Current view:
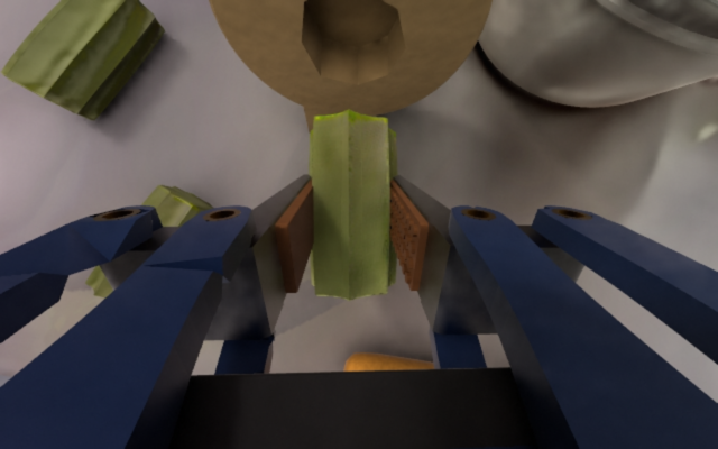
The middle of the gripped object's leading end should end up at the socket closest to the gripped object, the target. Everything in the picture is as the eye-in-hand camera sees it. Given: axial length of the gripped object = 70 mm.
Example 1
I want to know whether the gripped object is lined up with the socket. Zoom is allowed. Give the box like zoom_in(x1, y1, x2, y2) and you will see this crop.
zoom_in(150, 0, 550, 400)
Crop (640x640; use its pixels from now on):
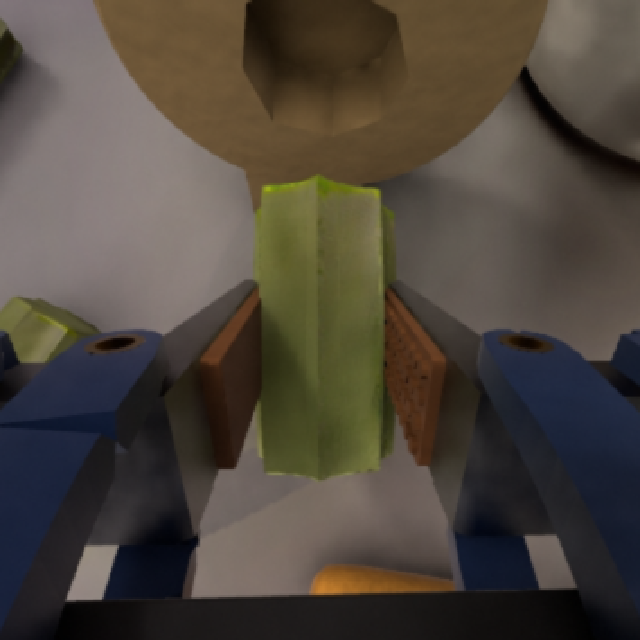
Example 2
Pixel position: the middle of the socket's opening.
(322, 74)
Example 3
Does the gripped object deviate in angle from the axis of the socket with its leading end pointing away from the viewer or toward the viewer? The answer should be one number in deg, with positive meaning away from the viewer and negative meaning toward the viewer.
-6.2
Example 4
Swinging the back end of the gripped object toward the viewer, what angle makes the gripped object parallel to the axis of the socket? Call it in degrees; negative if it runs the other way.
6.2
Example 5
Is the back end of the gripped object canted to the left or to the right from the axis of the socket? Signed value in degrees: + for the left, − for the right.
-1.2
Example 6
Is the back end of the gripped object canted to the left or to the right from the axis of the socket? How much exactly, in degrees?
Right, 1.2 degrees
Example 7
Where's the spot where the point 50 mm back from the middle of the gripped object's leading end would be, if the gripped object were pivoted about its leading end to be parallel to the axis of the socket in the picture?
(318, 387)
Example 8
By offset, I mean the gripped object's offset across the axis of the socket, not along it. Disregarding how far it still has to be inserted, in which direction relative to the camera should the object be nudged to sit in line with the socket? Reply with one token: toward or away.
toward
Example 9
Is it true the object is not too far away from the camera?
No
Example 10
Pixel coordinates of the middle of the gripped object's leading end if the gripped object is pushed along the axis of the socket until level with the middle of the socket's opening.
(323, 111)
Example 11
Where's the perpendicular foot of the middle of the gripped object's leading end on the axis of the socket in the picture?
(320, 183)
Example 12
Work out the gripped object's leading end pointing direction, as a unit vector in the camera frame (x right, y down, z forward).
[0.00, -1.00, -0.02]
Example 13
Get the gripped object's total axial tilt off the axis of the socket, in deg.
6.4 degrees
